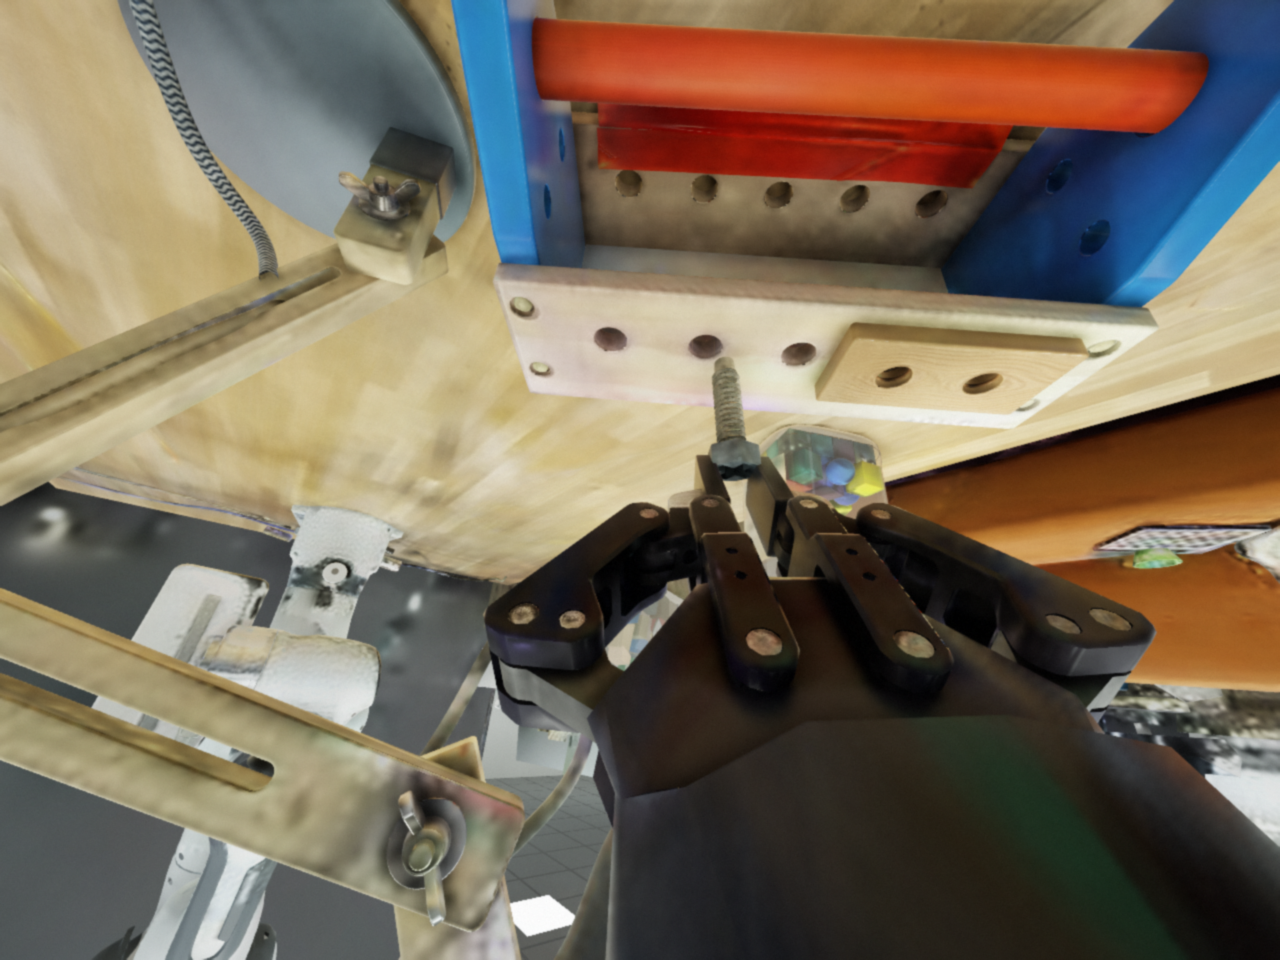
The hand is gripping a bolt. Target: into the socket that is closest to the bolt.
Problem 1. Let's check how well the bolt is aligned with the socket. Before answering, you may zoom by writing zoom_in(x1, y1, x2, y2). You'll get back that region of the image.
zoom_in(640, 280, 800, 440)
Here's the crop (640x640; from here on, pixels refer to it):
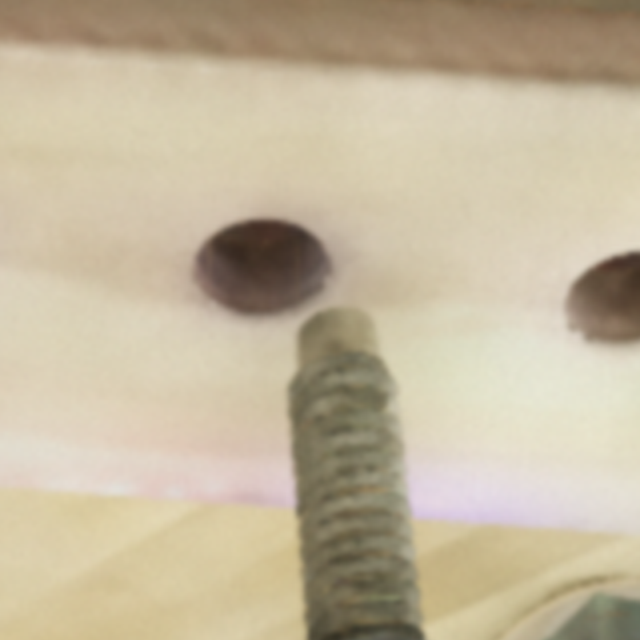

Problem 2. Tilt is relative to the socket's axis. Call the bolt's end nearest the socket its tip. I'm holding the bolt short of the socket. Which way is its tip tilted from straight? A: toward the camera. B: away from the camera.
A

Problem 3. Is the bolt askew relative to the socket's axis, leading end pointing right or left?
left

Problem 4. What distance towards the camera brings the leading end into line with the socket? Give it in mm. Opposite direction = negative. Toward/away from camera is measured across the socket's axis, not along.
2

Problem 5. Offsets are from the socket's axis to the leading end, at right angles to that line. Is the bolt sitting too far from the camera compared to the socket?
Yes

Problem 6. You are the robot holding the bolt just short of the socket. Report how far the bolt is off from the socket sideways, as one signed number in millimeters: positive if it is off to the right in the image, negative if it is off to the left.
+8 mm
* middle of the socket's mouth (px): [260, 269]
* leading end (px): [336, 329]
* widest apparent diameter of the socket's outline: 134 px
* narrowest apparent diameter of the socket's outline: 93 px
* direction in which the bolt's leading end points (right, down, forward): [0.00, -0.92, 0.40]
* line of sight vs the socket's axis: 47°
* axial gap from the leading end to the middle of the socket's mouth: 7 mm
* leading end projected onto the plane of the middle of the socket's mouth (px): [335, 279]
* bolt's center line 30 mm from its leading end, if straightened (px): [338, 568]
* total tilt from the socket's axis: 5°
